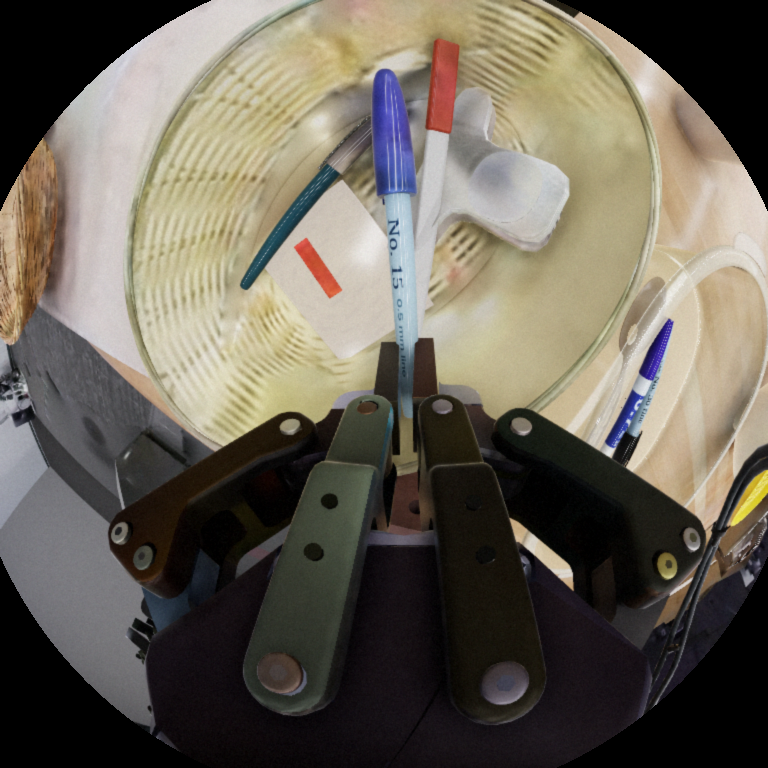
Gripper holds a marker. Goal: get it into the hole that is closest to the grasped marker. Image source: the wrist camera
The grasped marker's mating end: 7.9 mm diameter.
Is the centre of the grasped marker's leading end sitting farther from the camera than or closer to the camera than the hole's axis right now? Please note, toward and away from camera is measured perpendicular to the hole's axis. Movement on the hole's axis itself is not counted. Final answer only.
Closer
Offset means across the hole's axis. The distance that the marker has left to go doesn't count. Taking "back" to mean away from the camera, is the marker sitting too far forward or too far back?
too far forward
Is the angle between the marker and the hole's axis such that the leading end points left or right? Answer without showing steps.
Right
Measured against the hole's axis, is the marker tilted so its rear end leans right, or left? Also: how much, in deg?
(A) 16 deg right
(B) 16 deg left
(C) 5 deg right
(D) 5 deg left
D
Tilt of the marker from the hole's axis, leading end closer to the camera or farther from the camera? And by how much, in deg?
Closer, 3 deg
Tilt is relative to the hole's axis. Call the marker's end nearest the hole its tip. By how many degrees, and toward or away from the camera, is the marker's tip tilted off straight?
3 degrees, toward the camera.
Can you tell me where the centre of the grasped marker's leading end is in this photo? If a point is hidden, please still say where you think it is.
(410, 415)
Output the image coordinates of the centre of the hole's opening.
(417, 507)
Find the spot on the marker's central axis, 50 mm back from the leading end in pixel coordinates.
(404, 292)
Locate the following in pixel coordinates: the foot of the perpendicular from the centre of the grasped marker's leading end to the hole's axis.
(429, 413)
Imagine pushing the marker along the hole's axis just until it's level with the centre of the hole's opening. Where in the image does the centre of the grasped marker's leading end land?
(403, 509)
